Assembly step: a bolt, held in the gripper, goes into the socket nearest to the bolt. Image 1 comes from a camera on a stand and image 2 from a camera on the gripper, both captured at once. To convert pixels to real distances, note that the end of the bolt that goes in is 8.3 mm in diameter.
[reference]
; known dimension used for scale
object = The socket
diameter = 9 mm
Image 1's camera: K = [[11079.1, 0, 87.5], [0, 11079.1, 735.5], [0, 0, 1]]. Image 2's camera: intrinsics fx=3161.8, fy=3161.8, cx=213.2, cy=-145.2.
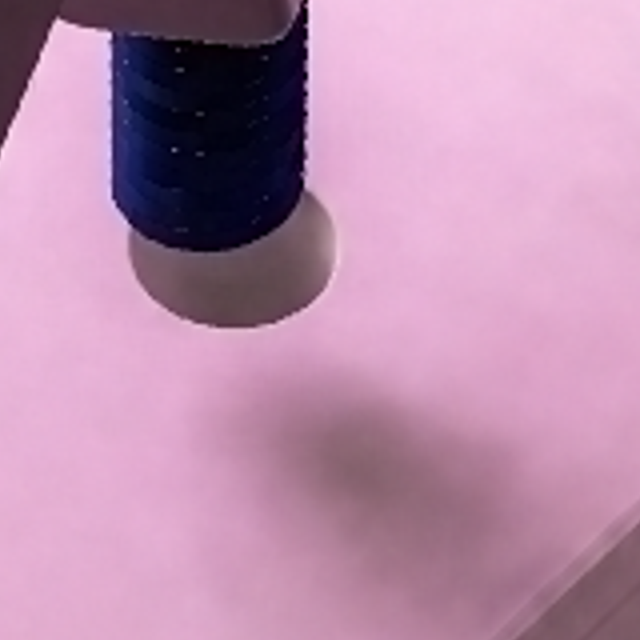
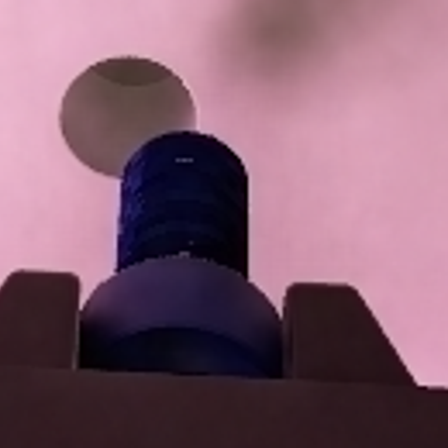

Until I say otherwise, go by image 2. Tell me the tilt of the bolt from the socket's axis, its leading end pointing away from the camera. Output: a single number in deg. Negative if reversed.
-0.1
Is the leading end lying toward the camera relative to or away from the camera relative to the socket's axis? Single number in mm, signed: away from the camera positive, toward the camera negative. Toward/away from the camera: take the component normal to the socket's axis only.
0.1
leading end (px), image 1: (208, 185)
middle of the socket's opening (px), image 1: (234, 245)
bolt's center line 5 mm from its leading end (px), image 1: (209, 108)
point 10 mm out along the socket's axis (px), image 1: (236, 96)
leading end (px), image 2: (184, 182)
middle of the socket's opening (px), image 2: (128, 119)
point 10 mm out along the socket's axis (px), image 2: (123, 189)
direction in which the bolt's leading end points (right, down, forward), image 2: [0.02, -0.38, 0.93]
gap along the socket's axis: 8.5 mm
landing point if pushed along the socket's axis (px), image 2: (186, 122)
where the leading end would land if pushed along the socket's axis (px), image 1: (206, 311)
